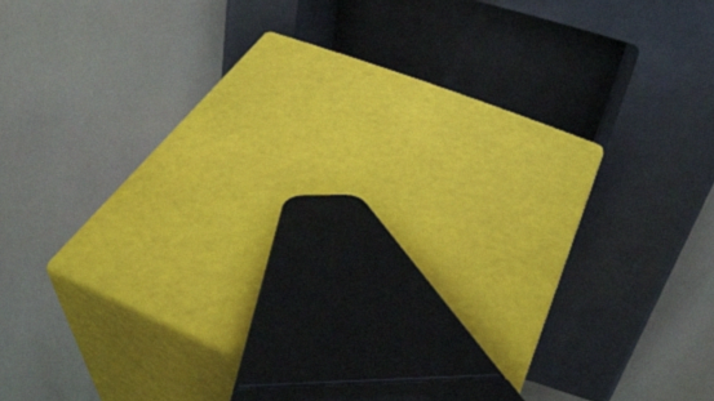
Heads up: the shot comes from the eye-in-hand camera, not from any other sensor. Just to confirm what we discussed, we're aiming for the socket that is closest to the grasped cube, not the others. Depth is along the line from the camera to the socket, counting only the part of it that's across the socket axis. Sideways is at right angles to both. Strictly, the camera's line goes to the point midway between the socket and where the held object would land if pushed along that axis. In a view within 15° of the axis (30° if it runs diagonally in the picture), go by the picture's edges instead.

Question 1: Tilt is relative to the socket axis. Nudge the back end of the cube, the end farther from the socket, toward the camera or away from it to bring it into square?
Toward the camera
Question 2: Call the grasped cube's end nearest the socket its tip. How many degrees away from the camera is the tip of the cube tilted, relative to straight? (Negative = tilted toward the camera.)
-19°
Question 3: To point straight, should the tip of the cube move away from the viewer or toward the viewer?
away
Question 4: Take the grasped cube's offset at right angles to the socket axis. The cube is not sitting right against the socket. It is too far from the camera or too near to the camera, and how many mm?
Too far from the camera, by 5 mm.
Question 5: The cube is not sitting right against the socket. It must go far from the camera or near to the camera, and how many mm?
Near to the camera, by 5 mm.
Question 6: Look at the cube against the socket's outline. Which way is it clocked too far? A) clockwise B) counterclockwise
A
